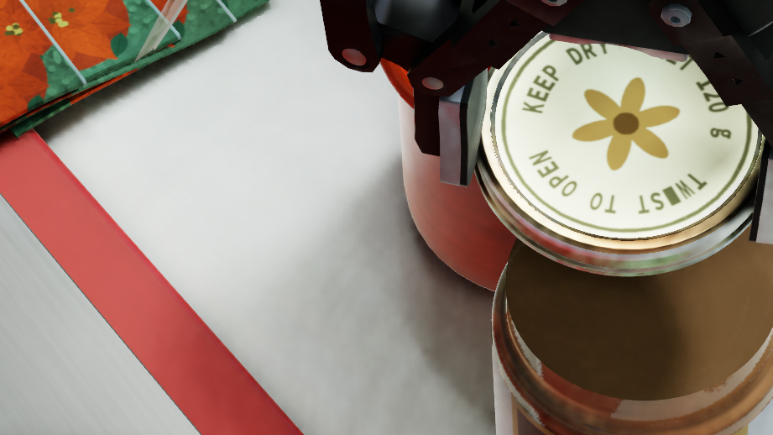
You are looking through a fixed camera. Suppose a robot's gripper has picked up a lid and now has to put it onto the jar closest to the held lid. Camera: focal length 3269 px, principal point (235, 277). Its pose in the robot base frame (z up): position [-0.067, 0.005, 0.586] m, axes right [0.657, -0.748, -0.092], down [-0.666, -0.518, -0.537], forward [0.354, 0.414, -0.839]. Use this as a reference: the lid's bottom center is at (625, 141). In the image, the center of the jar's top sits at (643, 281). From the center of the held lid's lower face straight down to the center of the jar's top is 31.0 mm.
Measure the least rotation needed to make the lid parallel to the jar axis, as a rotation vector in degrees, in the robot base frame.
[-4, 3, 0]
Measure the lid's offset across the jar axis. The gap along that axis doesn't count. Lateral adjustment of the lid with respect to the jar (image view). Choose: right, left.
Right
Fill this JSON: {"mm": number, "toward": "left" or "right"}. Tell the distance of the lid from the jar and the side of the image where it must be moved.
{"mm": 4.9, "toward": "right"}
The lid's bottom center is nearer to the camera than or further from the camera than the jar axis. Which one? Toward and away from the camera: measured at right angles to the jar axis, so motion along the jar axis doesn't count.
further
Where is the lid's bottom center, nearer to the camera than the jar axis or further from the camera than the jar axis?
further
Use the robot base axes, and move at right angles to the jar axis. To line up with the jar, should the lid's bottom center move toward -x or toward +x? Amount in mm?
13.1 mm -x
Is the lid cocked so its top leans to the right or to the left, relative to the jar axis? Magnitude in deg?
1.4 deg right
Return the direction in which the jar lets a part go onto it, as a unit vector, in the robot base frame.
[0.00, 0.00, -1.00]
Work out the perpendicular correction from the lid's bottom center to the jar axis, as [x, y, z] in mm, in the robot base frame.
[-13.1, -15.9, 0.0]
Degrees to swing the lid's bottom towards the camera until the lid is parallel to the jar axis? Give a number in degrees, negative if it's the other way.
4.3
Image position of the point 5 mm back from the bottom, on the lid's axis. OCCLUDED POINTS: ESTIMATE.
(625, 130)
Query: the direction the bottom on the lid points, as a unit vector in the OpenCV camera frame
[0.07, 0.47, 0.88]
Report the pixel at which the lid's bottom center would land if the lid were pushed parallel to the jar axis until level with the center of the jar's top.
(624, 212)
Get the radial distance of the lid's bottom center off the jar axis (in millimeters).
20.6
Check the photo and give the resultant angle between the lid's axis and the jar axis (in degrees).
4.6
